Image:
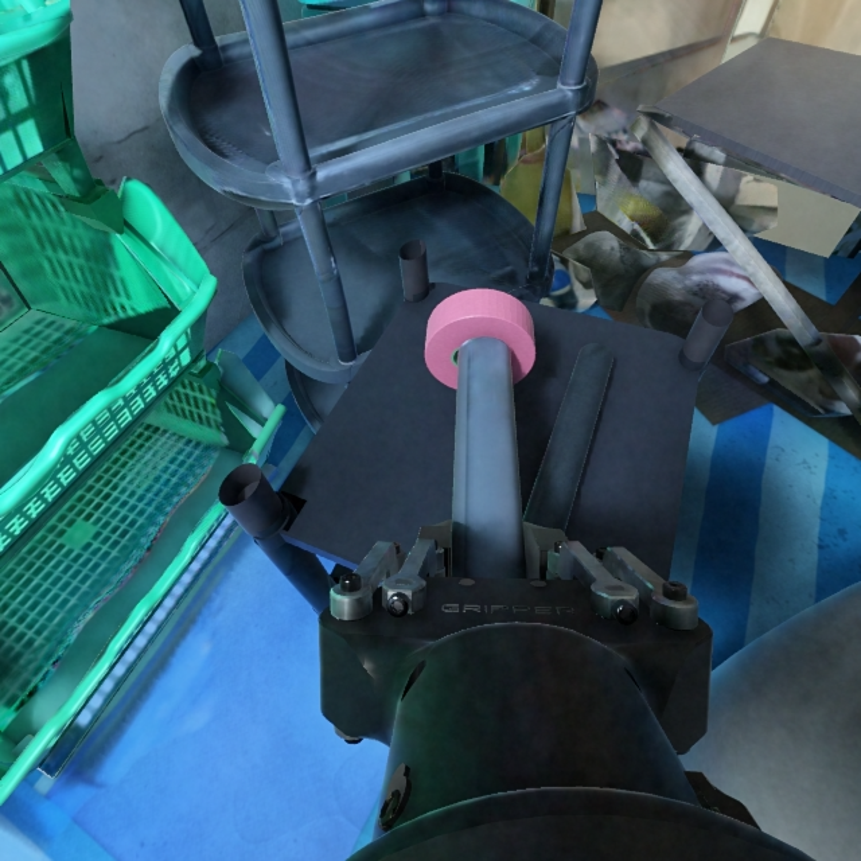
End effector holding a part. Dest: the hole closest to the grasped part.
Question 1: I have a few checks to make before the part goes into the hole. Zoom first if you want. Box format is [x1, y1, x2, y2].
[370, 250, 600, 480]
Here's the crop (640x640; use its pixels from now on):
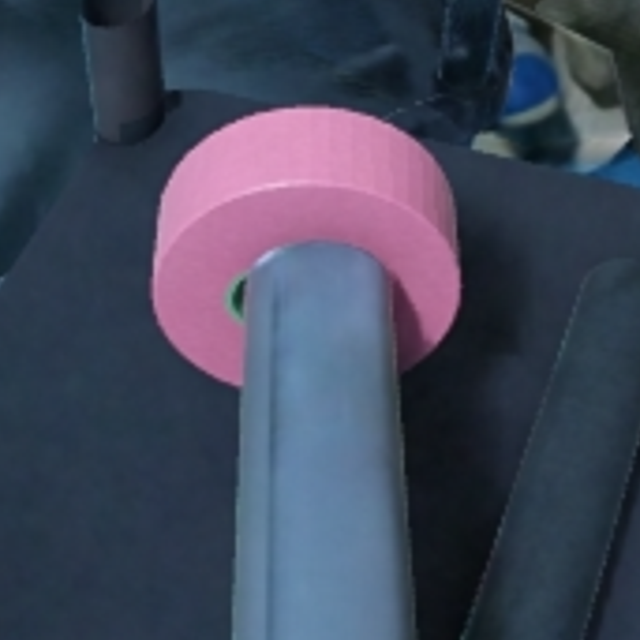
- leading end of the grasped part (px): [317, 282]
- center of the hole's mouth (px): [304, 300]
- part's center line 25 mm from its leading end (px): [318, 351]
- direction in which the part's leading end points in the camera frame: [0.07, -0.72, 0.69]
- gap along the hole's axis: 5 mm
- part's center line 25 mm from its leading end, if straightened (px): [317, 364]
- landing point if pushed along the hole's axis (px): [317, 268]
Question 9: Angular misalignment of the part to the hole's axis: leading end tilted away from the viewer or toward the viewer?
away
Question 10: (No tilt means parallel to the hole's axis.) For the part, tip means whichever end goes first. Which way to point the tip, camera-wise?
Toward the camera.
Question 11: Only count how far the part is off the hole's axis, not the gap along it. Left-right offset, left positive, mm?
-3 mm
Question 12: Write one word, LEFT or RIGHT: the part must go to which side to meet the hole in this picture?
LEFT
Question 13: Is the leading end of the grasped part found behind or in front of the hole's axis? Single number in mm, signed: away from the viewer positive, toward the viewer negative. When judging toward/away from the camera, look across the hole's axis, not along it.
-10
